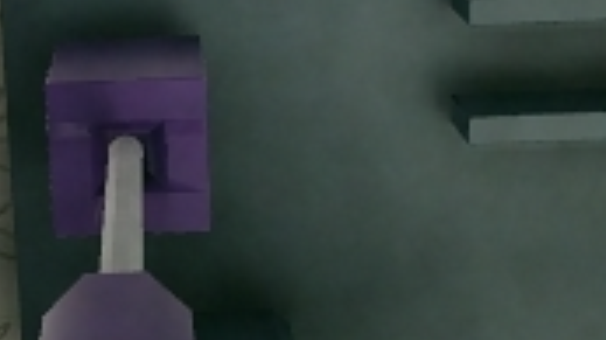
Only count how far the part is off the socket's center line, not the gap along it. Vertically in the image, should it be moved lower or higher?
Lower

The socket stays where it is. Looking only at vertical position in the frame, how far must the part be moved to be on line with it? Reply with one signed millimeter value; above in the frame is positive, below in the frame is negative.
-2.8 mm
